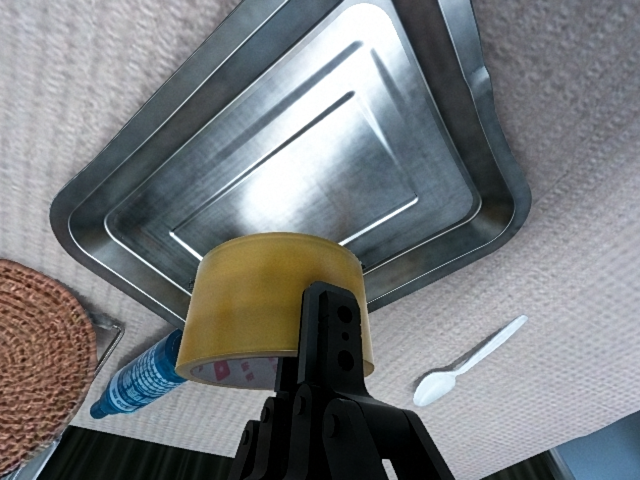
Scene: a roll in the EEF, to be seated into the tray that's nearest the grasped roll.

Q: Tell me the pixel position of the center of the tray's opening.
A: (286, 228)
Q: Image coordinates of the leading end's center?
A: (281, 279)
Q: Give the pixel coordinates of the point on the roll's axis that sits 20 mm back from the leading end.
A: (279, 312)
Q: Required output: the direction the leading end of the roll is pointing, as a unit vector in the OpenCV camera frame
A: [-0.03, -0.82, 0.57]
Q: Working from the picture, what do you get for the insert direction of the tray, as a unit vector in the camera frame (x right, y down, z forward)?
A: [-0.01, -0.57, 0.82]
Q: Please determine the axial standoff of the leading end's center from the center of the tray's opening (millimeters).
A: 25.1
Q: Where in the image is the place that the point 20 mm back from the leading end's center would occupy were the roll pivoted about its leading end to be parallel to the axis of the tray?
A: (277, 304)
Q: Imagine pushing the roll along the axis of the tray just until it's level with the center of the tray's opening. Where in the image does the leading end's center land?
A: (285, 252)
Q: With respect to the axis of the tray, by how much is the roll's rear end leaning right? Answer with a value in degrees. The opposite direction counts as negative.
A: +5
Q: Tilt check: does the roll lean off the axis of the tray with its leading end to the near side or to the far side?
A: near side
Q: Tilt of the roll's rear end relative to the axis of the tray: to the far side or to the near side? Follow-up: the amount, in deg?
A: 20° to the far side
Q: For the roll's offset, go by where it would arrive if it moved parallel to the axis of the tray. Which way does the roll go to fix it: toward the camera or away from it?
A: Toward the camera, 18.8 mm.
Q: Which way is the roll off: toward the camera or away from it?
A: Away from the camera, 18.8 mm.
